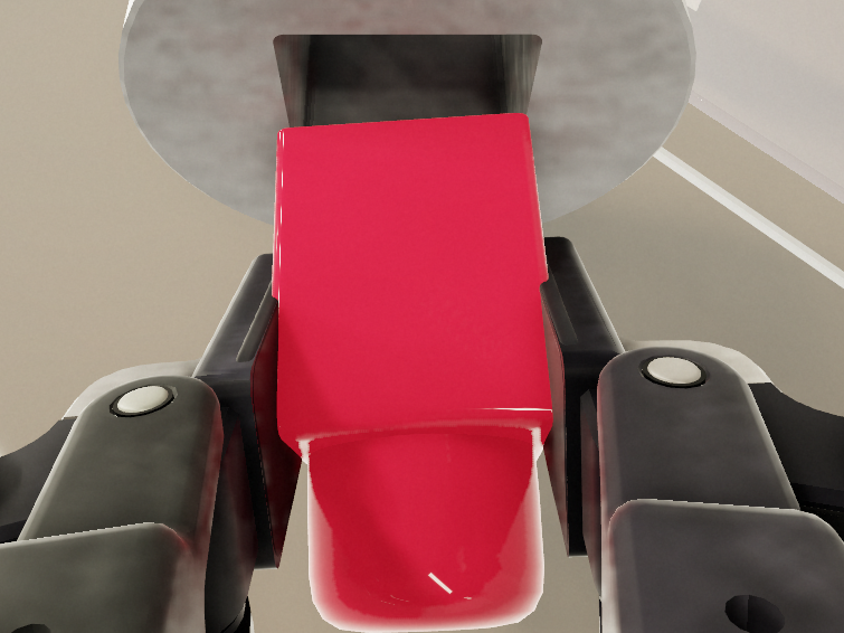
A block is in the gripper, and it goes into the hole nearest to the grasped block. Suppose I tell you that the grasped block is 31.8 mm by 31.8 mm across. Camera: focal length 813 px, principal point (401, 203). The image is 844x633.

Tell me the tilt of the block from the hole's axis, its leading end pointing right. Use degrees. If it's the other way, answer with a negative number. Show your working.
Leading end at (408, 178)
50 mm back along its center line: (426, 561)
If it were straight, that would be at (411, 558)
The difference has a component of 14.8 px right
At about 8.87 px/mm, that's 14.8 / 8.87 = 1.7 mm
Its back end leans asin(1.7 / 50) = 2° that way, so its leading end points left
So: -2
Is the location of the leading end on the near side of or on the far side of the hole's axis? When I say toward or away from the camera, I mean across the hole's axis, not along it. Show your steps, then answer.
Leading end at (408, 178), hole at (406, 117)
Gap along the axis ≈ 6.1 mm
Pushed straight in, it lands at (408, 143)
Its miss has a component of 25.7 px to the far side
Scale that way ≈ 4.17 px/mm
Offset = 25.7 / 4.17 = 6.2 mm
So: Far side
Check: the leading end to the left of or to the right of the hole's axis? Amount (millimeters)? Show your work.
Leading end at (408, 178), hole at (406, 117)
Gap along the axis ≈ 6.1 mm
Pushed straight in, it lands at (408, 143)
Its miss has a component of 1.2 px right
Scale that way ≈ 6.99 px/mm
Offset = 1.2 / 6.99 = 0.2 mm
So: Right, 0.2 mm
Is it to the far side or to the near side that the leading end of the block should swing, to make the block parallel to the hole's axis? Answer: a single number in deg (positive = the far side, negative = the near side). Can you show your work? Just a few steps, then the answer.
If it were straight, the block would be seen about 57° from end-on
It's seen about 62° from end-on
Its back end leans 62 - 57 = 5° to the far side, so its leading end points to the near side
So: 5
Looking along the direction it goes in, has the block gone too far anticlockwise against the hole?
Yes
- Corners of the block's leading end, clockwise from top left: (275, 127), (529, 110), (513, 218), (315, 230)
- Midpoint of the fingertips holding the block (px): (417, 314)
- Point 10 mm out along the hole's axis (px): (407, 177)
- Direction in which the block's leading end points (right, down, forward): [-0.04, -0.90, 0.44]
